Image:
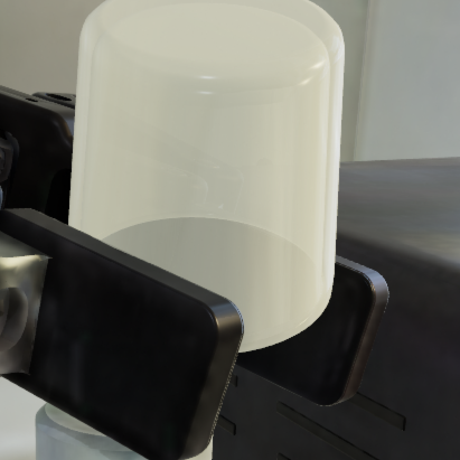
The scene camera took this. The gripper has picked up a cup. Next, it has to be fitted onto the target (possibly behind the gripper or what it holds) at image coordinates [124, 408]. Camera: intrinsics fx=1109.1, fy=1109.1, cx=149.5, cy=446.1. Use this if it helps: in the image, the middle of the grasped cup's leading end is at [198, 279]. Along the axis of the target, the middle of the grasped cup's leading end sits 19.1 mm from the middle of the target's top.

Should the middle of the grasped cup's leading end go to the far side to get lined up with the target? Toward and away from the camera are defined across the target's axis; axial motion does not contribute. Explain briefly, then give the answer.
Lower end at [198, 279], target at [124, 408]
Gap along the axis ≈ 19.1 mm
Pushed straight on, it lands at [193, 400]
Its miss has a component of 9.7 px to the far side
Scale that way ≈ 2.17 px/mm
Offset = 9.7 / 2.17 = 4.5 mm
=> No
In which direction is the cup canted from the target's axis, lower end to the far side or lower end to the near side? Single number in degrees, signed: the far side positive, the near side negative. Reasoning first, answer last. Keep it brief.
If it were straight, the cup would be seen about 77° from end-on
It's seen about 58° from end-on
Its top leans 77 - 58 = 19° to the near side, so its lower end points to the far side
=> 19
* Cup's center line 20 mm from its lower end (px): [205, 154]
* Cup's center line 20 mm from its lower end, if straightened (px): [205, 140]
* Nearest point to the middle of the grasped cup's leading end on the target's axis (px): [127, 283]
